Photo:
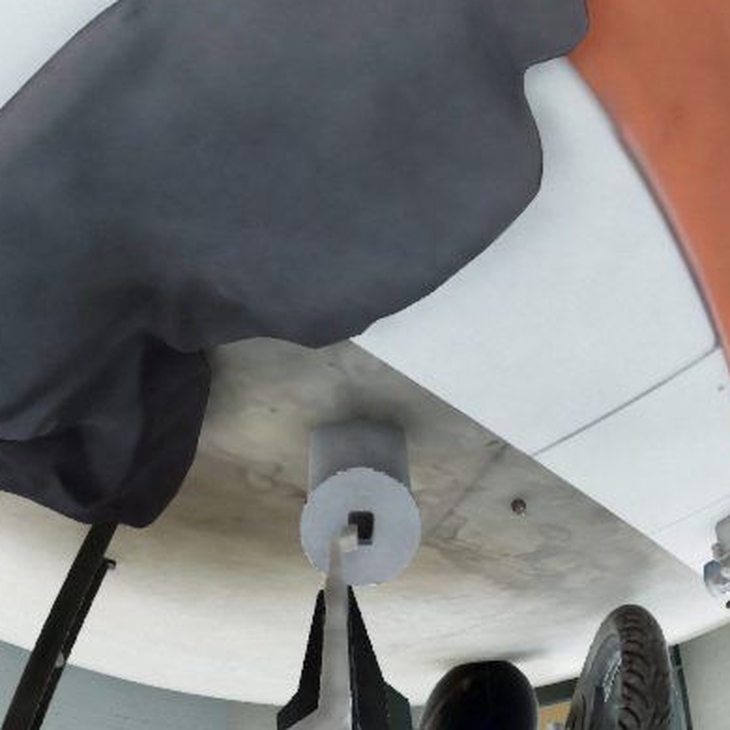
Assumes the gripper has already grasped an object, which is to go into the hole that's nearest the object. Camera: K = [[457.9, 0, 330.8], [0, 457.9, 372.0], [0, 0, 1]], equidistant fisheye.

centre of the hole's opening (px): (360, 528)
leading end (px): (349, 534)
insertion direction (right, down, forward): [0.05, 0.20, 0.98]
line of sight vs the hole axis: 8 degrees
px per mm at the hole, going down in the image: 2.3

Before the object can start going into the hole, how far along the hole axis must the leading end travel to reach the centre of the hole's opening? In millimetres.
Unclear when looking along the axis: roughly 0 to 11 mm. A look from the side would settle it.
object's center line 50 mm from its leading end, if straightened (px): (347, 558)
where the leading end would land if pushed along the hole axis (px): (349, 534)

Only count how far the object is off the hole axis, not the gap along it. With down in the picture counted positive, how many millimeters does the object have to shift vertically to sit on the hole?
-2.5 mm

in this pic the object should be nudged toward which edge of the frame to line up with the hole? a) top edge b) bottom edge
a

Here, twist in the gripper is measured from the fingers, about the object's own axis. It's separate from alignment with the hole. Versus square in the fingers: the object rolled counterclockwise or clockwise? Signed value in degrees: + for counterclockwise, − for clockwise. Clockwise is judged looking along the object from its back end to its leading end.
-5

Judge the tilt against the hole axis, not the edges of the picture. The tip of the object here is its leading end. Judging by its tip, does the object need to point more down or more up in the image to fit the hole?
down
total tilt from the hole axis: 3 degrees
